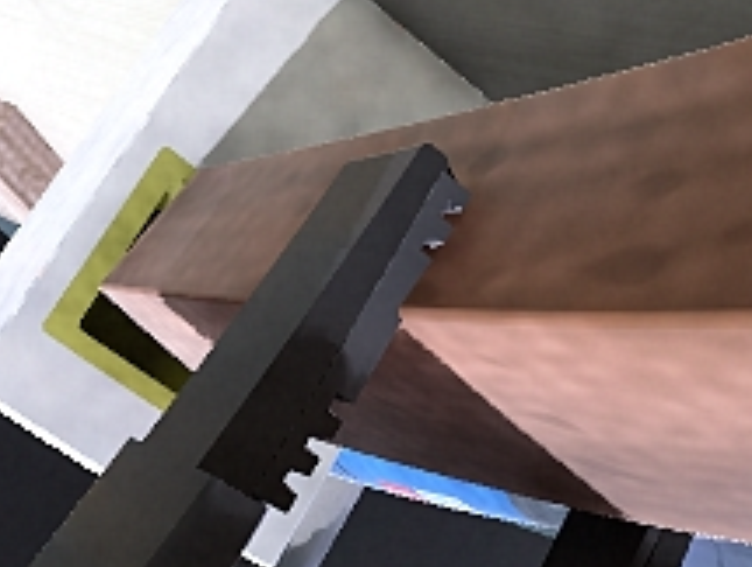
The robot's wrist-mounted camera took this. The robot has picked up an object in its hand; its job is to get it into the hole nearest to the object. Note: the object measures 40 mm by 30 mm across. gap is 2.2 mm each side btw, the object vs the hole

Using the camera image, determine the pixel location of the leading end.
(224, 296)
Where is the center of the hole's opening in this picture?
(218, 317)
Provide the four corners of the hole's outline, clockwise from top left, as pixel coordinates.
(174, 177), (348, 304), (263, 450), (76, 326)
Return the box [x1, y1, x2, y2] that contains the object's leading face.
[95, 167, 342, 421]
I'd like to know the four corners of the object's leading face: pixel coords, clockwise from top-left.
(197, 167), (342, 302), (251, 421), (95, 286)
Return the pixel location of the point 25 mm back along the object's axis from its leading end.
(279, 300)
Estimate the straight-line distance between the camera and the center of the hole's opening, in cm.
21.4 cm
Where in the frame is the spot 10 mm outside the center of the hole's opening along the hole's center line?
(239, 318)
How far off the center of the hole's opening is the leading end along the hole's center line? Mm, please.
3.3 mm
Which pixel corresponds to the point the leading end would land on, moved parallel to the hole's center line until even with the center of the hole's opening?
(217, 296)
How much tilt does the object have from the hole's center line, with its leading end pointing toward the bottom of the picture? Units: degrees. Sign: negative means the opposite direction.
-1
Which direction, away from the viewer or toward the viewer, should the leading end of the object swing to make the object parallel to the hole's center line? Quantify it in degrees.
toward, 1 deg
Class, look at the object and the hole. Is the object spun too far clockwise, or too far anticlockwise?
clockwise
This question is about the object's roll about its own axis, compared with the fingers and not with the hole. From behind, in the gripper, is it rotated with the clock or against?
with
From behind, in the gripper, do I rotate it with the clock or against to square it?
against
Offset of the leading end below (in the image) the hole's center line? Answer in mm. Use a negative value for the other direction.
-4.1
